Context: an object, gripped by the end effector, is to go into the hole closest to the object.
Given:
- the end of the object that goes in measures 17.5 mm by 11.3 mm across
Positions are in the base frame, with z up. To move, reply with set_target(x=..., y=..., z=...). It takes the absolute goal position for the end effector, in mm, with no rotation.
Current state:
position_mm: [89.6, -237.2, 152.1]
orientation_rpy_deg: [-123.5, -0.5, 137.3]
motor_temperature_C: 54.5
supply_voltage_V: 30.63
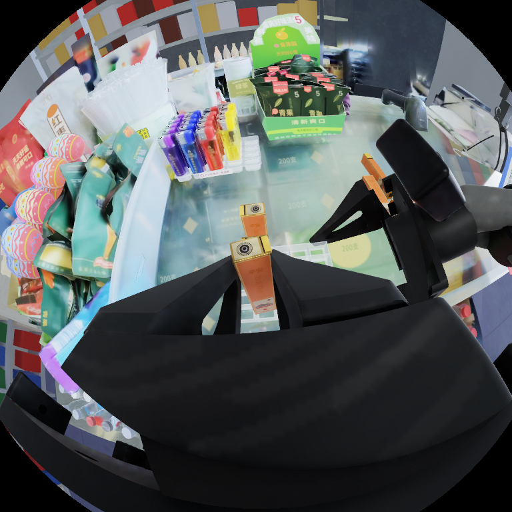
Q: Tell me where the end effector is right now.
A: [89.6, -237.2, 152.1]

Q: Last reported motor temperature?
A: 54.5 C

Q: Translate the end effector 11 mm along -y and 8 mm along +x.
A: set_target(x=97.6, y=-248.2, z=152.1)
